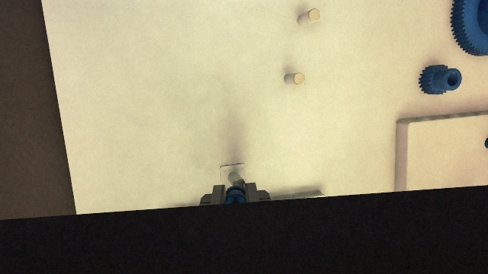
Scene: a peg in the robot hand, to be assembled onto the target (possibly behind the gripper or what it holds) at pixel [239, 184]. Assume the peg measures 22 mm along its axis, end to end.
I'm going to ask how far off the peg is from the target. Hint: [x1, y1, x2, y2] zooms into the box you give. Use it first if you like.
[180, 150, 280, 250]
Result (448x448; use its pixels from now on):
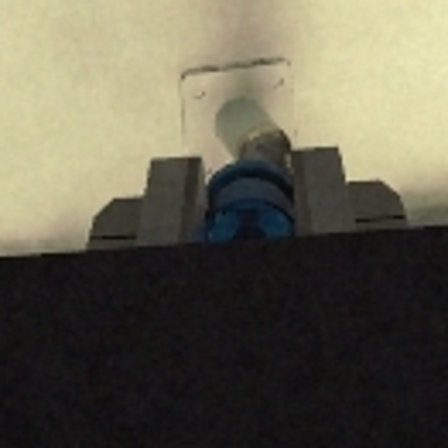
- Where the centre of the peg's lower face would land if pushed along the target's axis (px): (246,197)
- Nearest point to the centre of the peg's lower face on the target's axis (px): (270,161)
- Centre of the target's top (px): (265,154)
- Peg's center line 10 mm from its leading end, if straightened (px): (267,230)
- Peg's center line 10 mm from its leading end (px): (250,232)
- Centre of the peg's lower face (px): (251,204)
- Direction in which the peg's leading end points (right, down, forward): [-0.02, -0.19, 0.98]
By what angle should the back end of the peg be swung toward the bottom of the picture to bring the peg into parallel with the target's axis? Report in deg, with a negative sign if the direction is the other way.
-1
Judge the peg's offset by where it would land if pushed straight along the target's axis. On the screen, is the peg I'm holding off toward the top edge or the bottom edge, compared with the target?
bottom
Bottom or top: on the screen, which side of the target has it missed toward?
bottom
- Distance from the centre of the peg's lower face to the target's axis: 7 mm
